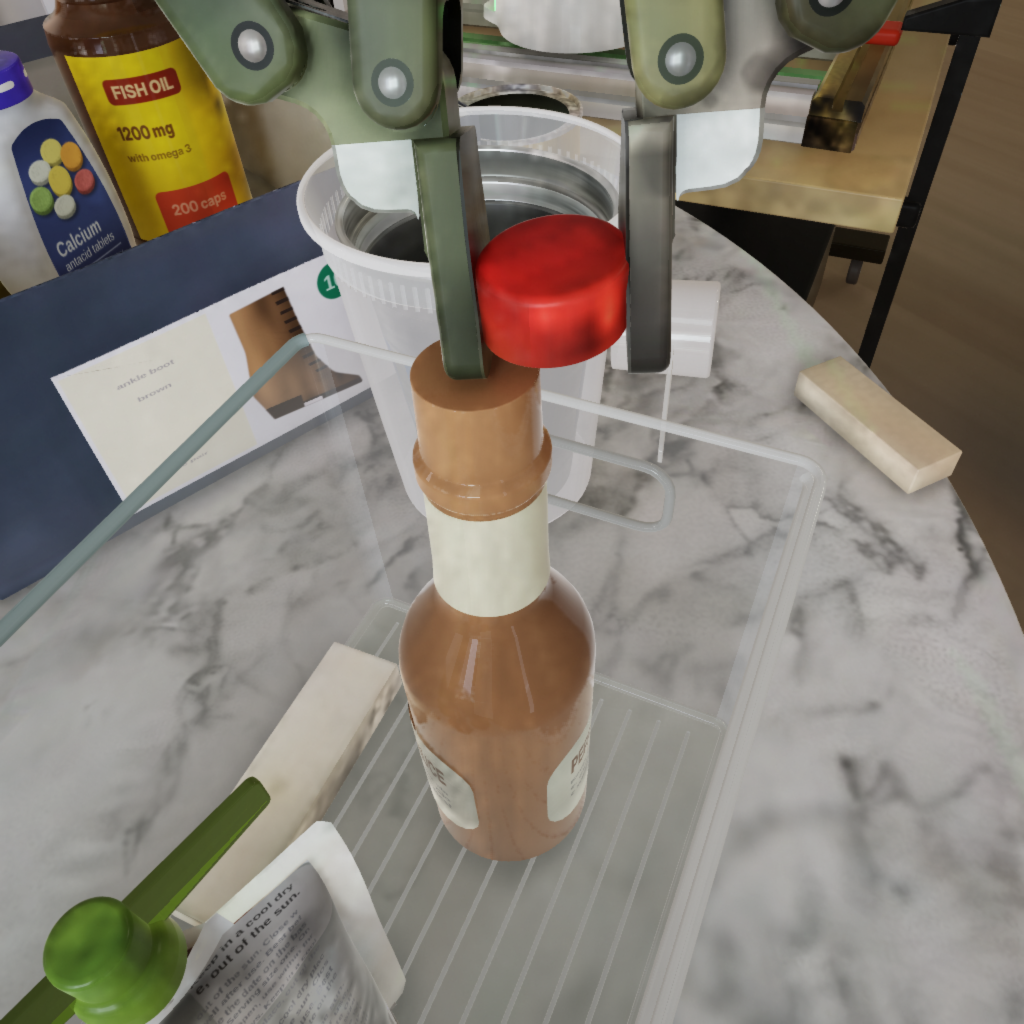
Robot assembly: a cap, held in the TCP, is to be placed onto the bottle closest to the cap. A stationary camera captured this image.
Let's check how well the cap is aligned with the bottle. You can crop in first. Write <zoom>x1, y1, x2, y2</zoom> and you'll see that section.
<zoom>320, 40, 840, 560</zoom>
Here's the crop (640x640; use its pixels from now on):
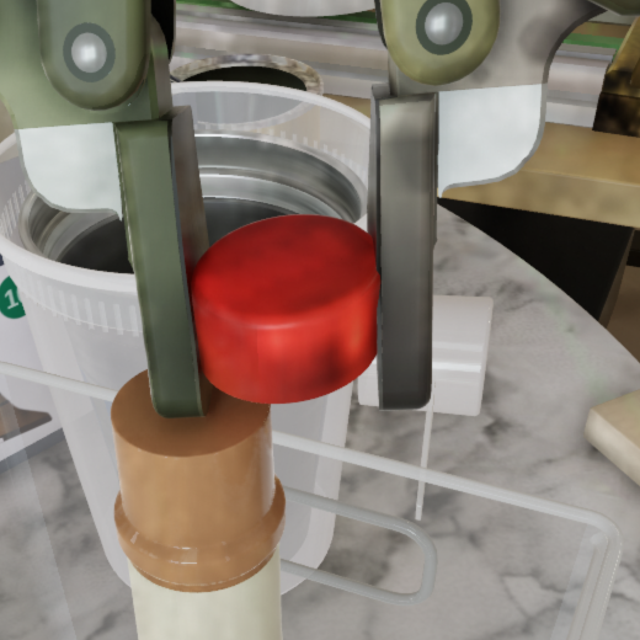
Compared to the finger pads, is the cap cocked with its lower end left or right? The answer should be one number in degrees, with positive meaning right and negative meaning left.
1
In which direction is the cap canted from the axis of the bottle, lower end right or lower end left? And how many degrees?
Right, 4°
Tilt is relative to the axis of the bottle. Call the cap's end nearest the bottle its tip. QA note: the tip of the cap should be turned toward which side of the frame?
Left
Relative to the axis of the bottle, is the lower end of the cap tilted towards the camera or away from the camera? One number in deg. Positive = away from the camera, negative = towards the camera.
0
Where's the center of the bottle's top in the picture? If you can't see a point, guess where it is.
[189, 404]
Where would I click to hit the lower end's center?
[289, 344]
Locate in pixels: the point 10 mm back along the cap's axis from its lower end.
[282, 278]
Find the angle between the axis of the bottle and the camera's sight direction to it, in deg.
53°
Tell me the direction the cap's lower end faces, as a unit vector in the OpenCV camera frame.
[0.12, 0.66, 0.74]
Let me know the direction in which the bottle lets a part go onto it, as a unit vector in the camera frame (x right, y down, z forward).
[0.05, 0.67, 0.74]
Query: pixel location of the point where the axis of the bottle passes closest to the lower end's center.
[184, 353]
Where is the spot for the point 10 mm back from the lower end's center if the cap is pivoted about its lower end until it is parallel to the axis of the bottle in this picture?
[288, 277]
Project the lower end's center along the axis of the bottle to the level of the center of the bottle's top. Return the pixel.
[290, 395]
